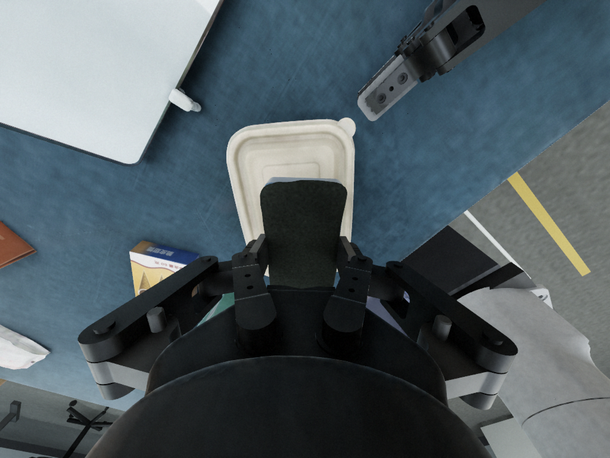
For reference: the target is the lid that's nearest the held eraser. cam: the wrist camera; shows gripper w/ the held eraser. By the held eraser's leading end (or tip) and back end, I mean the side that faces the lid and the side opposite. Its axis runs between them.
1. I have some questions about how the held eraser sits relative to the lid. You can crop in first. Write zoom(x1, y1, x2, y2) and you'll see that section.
zoom(190, 120, 400, 330)
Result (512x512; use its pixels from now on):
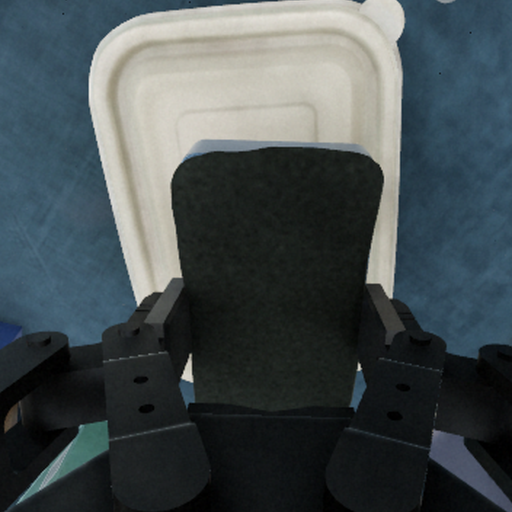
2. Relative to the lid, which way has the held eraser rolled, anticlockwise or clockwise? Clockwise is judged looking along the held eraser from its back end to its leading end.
Clockwise
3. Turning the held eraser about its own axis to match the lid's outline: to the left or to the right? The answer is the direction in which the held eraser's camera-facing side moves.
Left
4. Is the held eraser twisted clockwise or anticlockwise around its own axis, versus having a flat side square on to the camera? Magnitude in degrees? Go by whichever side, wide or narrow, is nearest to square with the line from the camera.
0°
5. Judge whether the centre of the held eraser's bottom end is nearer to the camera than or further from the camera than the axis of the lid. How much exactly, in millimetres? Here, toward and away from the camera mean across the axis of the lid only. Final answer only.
6.5 mm nearer
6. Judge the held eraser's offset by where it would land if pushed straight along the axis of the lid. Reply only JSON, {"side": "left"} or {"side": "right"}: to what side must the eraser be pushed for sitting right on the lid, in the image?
{"side": "left"}
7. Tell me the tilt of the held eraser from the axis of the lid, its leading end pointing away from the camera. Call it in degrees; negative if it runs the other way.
-1
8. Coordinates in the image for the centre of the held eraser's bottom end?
(276, 294)
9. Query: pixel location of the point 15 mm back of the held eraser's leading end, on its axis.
(275, 319)
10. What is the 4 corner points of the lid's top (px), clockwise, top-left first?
(171, 111), (316, 102), (322, 339), (210, 343)
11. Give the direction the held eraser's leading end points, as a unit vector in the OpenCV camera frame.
[0.00, -0.50, 0.87]
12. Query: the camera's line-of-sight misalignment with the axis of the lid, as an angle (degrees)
26
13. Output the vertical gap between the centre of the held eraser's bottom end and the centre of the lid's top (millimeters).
54.2
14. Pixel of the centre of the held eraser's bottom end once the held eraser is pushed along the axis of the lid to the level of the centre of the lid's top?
(279, 228)
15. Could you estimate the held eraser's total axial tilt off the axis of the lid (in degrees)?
1
